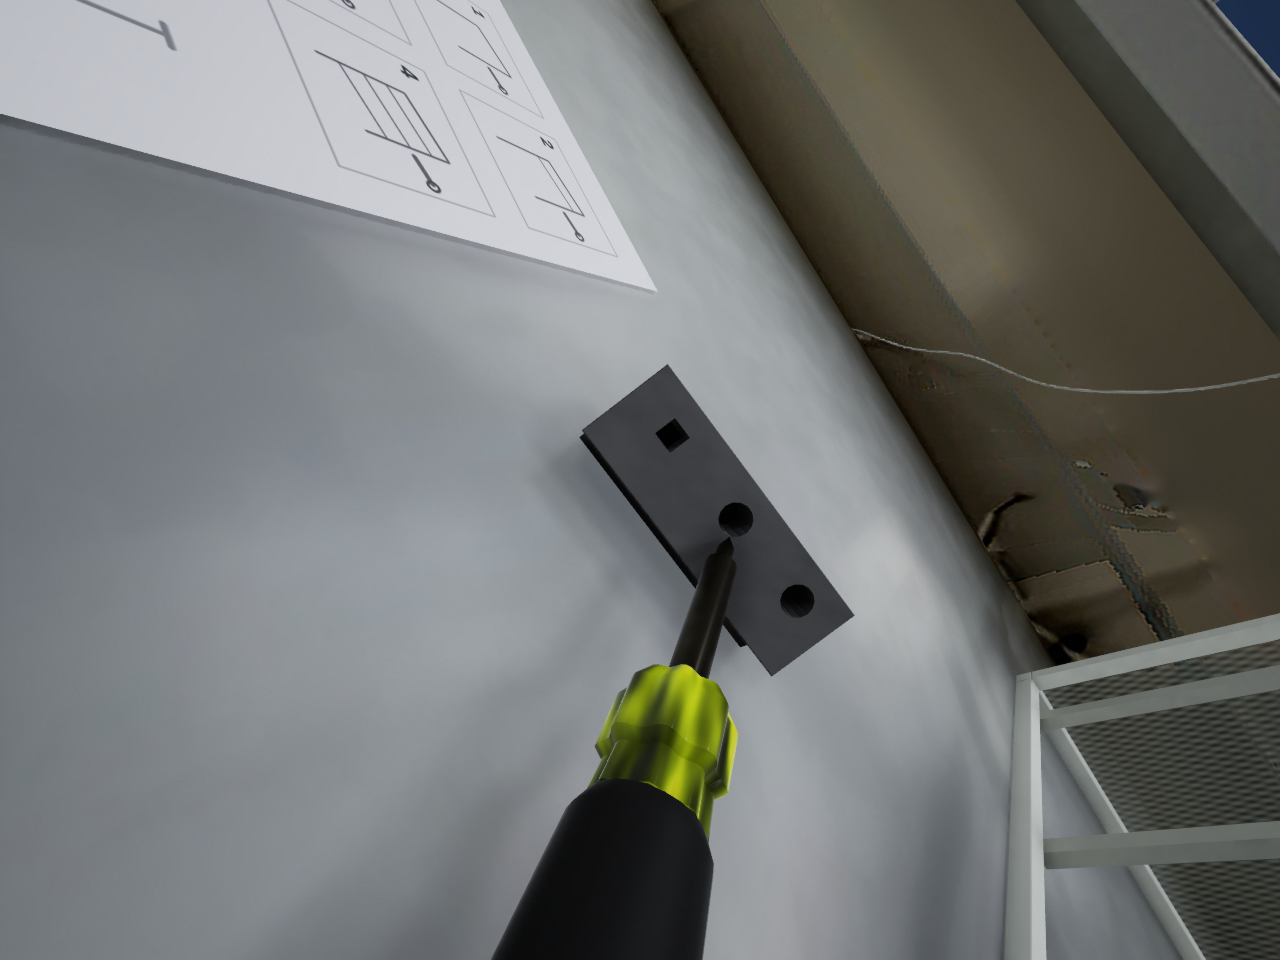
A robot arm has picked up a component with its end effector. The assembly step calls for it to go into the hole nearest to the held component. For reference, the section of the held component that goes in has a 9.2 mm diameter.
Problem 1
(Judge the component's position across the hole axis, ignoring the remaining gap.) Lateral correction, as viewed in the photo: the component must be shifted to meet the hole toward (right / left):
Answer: Right
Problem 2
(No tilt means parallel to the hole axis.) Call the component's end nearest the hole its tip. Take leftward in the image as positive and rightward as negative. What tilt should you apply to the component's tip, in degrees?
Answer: 19°
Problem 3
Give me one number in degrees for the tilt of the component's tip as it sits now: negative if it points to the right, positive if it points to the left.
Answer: -19°
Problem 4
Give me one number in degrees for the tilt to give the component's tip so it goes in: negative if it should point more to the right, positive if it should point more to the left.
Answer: +19°
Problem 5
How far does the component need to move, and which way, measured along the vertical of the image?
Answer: 5.1 mm toward the top
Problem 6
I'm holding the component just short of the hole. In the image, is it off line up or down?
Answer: down
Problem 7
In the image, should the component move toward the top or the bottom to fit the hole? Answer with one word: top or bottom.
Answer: top
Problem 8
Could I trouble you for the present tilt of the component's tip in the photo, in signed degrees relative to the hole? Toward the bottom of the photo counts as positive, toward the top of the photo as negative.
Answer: -23°
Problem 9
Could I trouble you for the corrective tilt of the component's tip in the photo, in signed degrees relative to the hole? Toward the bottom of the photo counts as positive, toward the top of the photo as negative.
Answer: +23°
